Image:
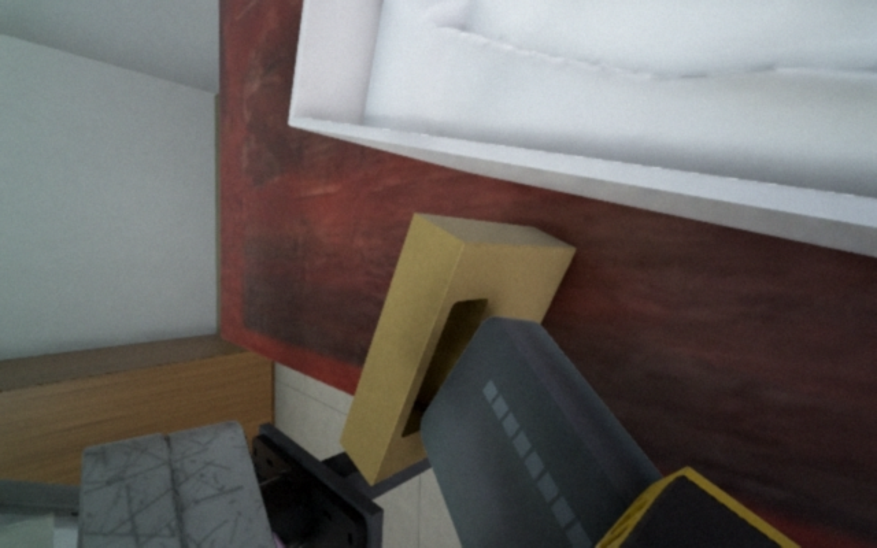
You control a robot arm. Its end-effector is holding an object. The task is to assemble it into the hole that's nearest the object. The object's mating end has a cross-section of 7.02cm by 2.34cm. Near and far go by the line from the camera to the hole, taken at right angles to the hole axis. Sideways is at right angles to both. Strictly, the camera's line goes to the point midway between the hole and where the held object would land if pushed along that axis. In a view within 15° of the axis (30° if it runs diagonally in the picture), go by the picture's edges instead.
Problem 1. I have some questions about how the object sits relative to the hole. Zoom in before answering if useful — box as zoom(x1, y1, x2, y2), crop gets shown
zoom(370, 148, 770, 548)
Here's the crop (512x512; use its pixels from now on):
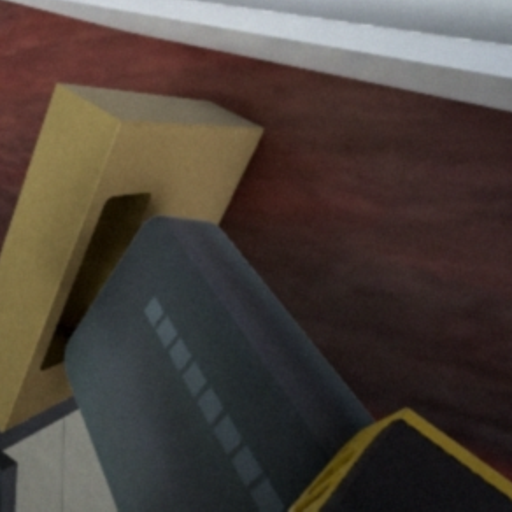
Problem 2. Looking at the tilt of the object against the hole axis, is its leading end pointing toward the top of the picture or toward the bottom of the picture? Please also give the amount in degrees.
Up, 18 degrees
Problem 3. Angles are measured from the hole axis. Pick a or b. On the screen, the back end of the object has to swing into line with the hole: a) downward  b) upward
b
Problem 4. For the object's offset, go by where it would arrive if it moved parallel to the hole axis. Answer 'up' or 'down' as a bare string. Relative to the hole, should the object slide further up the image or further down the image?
down
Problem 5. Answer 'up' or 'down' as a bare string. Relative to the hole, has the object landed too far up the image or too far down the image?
up
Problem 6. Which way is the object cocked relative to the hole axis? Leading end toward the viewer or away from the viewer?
Away
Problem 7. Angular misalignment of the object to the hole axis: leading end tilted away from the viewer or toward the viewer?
Away
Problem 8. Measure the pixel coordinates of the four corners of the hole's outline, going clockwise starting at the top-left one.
[107, 196], [153, 191], [85, 352], [37, 373]
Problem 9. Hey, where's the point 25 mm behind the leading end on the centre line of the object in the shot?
[164, 351]
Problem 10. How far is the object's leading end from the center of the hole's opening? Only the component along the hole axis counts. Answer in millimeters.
10.8 mm
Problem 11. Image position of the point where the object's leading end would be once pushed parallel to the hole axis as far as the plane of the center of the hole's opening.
[106, 267]
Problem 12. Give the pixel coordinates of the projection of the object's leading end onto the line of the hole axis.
[116, 303]
